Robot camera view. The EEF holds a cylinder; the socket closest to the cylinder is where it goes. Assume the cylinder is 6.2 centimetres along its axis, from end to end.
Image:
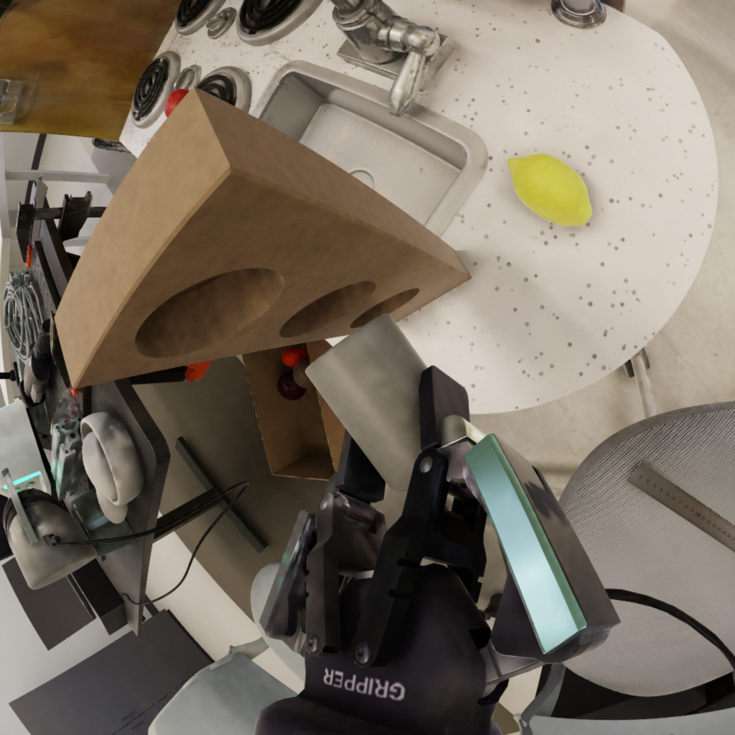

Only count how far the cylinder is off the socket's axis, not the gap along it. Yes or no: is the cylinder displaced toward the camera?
No

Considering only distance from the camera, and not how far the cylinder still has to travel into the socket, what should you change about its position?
Move it closer to the camera

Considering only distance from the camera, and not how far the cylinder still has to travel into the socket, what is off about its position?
It is too far from the camera

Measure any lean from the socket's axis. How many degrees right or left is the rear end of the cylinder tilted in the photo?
8° right.

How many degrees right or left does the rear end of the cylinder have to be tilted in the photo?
8° left.

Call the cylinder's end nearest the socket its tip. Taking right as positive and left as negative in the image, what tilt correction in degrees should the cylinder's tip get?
8°

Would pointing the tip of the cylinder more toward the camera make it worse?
Yes
